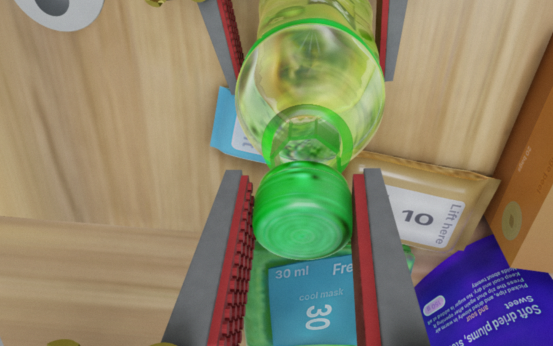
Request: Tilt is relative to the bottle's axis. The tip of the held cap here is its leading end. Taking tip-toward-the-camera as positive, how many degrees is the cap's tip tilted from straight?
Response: 17 degrees
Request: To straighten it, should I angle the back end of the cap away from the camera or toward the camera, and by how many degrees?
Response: Toward the camera, 17 degrees
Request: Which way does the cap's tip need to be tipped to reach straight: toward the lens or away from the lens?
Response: Away from the lens, by 17°.
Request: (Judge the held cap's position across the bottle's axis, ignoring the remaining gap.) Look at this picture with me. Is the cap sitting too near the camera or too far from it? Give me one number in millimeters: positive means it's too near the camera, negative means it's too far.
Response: -2.2 mm
